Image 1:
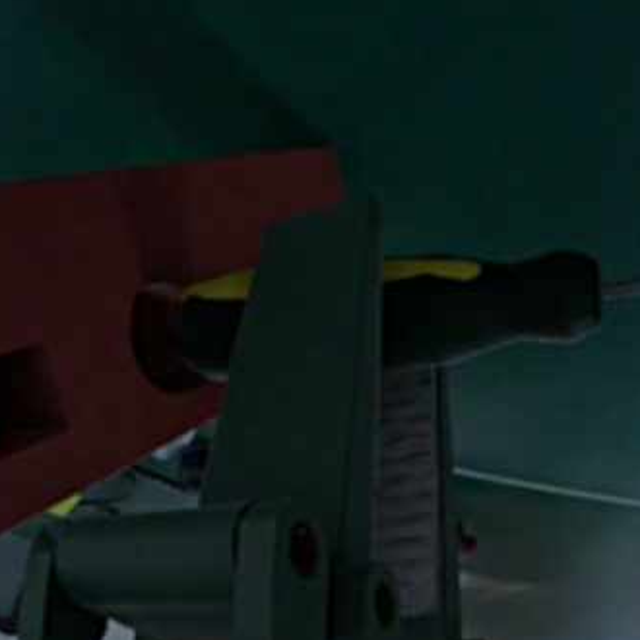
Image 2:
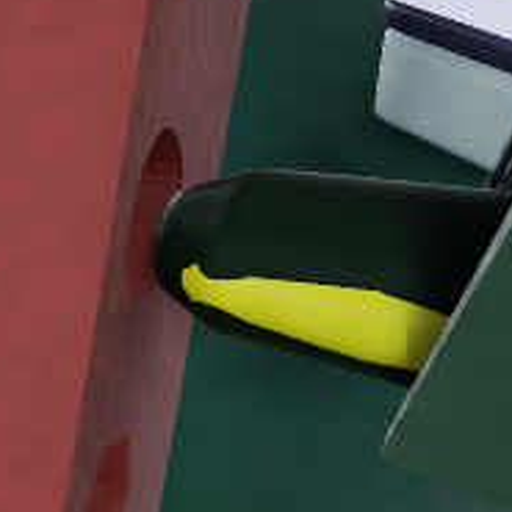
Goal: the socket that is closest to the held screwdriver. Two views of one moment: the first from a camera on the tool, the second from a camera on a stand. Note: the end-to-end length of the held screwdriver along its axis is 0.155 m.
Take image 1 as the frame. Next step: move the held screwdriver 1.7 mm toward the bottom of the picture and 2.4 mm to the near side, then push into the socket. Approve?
Not yet. Tilt the held screwdriver's rear end 4.8 degrees toward the top of the picture and 4.0 degrees to the near side, pivoting on its leading end. Then make that move, and guide it straight in.
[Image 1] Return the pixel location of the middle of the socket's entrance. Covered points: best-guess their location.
[171, 339]
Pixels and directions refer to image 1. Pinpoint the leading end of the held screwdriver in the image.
[180, 330]
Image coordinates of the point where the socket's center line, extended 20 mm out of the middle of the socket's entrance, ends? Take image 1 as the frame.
[238, 328]
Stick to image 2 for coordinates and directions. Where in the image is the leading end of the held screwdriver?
[162, 236]
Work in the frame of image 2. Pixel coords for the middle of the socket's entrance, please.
[155, 217]
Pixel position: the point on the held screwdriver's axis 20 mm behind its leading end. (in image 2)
[322, 267]
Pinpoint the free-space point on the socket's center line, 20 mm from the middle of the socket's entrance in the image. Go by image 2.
[319, 237]
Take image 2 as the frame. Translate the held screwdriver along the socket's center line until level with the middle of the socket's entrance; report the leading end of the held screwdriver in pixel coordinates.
[154, 235]
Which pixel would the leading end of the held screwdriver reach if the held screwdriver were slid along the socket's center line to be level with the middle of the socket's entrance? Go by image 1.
[177, 330]
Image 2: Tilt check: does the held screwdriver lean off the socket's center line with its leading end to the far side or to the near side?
far side
